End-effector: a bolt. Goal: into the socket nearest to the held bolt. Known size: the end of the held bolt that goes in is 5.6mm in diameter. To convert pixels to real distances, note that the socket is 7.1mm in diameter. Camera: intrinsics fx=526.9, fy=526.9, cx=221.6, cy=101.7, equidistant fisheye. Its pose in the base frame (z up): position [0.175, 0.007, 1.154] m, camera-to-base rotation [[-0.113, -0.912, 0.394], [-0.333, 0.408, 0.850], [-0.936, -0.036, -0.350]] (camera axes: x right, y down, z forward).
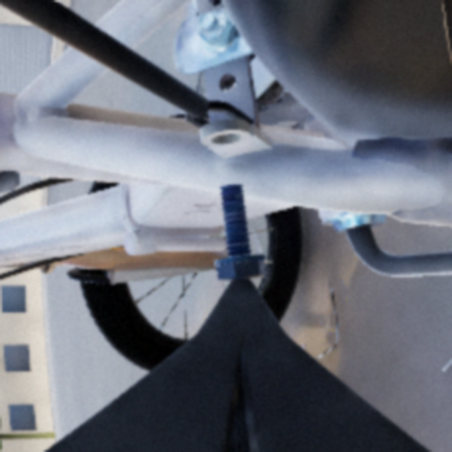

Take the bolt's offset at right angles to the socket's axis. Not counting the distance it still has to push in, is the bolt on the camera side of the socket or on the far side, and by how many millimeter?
On the far side, 3.2 mm.

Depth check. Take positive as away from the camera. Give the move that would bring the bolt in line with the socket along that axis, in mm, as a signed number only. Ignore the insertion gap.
-3.2

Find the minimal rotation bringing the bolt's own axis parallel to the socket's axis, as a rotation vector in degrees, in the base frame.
[0, 2, 2]

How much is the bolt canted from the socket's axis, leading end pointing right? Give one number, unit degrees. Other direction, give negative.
-1

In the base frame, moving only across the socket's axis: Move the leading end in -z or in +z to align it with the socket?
+z

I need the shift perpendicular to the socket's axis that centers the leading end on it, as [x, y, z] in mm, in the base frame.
[0.0, -3.0, 1.2]
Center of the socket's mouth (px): (226, 139)
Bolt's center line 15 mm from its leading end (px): (238, 249)
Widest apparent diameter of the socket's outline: 30 px
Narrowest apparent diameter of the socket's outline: 10 px
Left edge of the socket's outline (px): (211, 140)
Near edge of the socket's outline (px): (225, 133)
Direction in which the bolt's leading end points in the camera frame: [-0.11, -0.92, 0.36]
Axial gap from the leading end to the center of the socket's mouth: 11.0 mm
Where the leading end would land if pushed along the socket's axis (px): (226, 143)
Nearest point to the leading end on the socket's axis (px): (231, 183)
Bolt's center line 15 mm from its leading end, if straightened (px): (237, 249)
